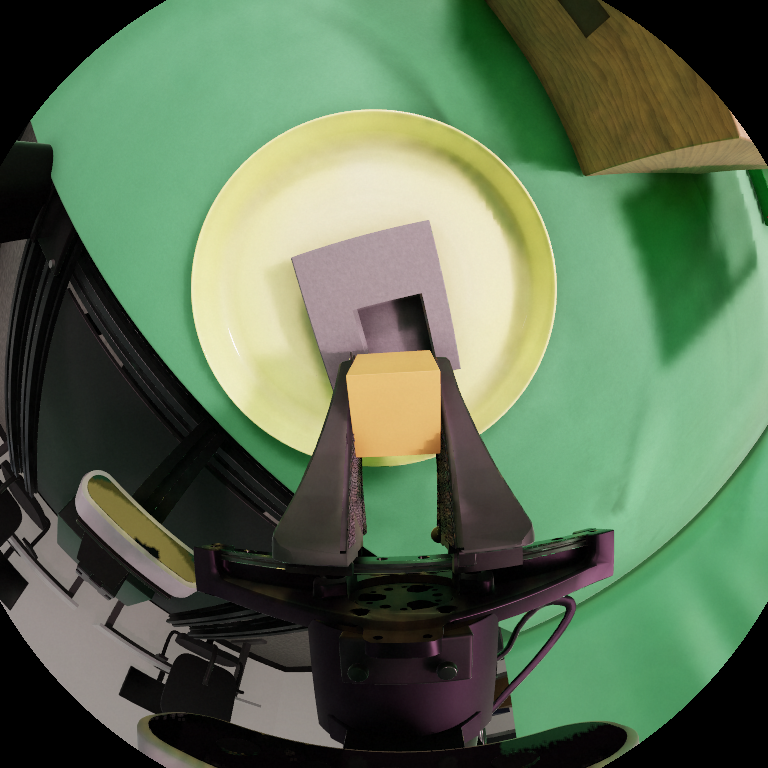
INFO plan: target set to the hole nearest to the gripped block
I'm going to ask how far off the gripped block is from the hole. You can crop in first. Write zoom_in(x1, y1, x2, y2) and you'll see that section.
zoom_in(270, 220, 510, 460)
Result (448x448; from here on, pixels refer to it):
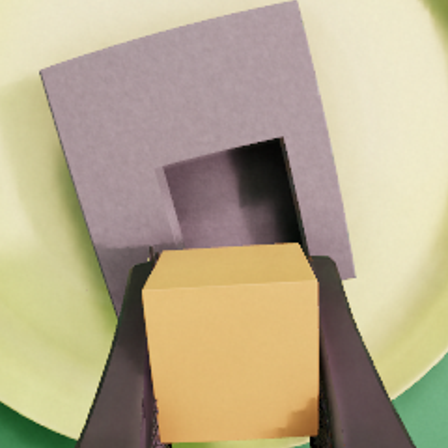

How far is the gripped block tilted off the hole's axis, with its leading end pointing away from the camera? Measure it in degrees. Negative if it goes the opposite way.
+4

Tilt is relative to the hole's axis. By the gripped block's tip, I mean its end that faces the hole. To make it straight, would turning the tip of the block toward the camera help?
Yes

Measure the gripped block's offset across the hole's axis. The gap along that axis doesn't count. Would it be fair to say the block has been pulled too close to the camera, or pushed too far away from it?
pushed

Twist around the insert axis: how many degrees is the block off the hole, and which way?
10°, clockwise

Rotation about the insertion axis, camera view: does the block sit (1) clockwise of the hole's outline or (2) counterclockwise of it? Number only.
1
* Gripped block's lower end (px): (234, 312)
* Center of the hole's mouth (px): (234, 215)
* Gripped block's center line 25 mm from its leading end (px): (234, 357)
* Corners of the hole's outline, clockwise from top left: (153, 168), (283, 136), (310, 261), (188, 290)
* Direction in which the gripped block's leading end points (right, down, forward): [0.04, -0.32, 0.95]
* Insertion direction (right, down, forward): [0.02, -0.38, 0.92]

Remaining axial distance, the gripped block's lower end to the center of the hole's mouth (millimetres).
Can't tell exactly from nearly end-on: probably 9 to 23 mm. A side view would settle it.
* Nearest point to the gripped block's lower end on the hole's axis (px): (235, 231)
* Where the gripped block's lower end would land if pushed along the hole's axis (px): (233, 289)
